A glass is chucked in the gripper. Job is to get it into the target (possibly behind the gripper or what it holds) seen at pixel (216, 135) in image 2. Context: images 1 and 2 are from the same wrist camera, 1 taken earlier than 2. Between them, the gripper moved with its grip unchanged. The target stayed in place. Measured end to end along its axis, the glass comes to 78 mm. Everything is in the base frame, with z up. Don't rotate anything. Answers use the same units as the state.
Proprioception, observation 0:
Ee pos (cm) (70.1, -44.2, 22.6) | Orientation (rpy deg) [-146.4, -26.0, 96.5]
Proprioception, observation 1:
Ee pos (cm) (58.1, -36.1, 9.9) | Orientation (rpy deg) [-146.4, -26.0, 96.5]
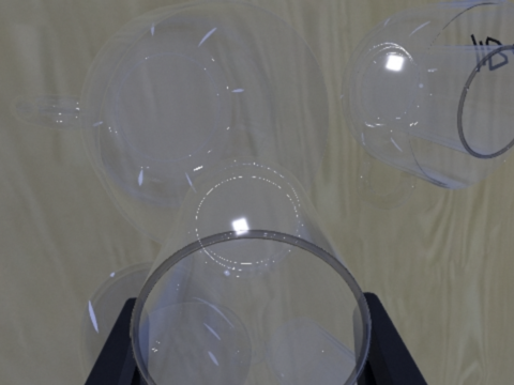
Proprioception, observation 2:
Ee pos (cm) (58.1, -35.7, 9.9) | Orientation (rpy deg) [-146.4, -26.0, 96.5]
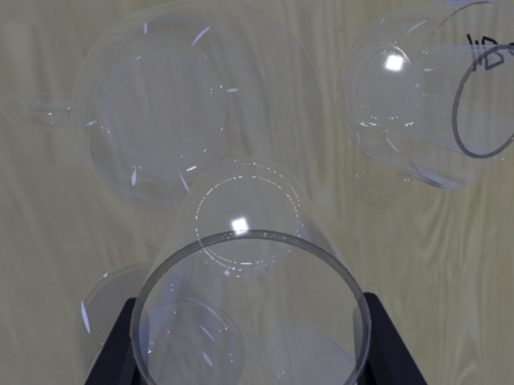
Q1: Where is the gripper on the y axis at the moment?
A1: -35.7
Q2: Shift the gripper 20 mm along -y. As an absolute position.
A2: (58.1, -37.7, 9.9)
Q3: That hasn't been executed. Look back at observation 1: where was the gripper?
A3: (58.1, -36.1, 9.9)
